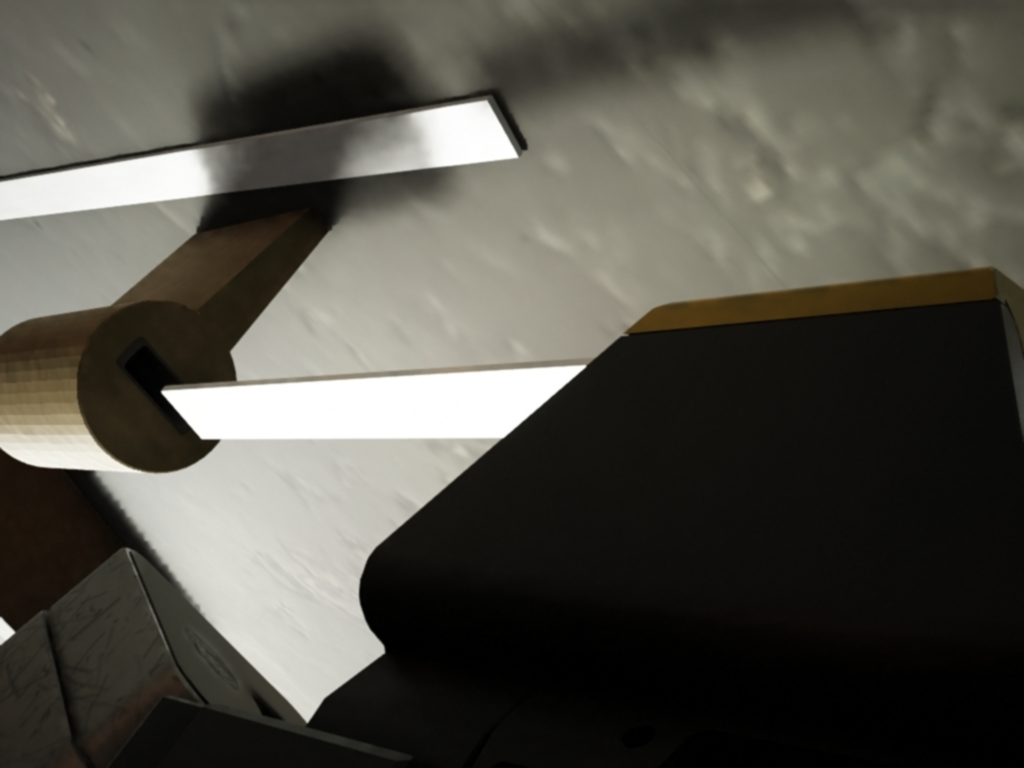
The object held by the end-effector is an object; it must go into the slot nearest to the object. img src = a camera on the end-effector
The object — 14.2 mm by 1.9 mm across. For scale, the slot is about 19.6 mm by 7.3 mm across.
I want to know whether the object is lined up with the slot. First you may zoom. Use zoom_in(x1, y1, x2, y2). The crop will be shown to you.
zoom_in(0, 250, 300, 550)
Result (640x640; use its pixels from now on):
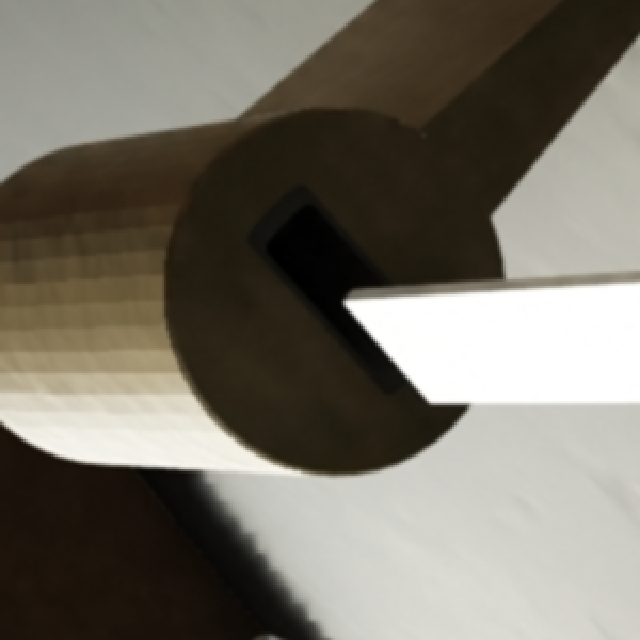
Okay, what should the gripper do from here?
Move the object 6 mm up in the image and 6 mm away from the camera. Then guide it straight in.
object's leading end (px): (394, 346)
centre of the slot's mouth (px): (345, 291)
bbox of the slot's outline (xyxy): [261, 199, 426, 380]
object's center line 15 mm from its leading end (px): (475, 344)
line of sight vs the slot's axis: 27.7 degrees
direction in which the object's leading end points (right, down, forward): [-0.70, 0.03, 0.71]
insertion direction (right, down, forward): [-0.69, 0.03, 0.72]
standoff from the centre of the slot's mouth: 21 mm
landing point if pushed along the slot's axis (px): (294, 348)
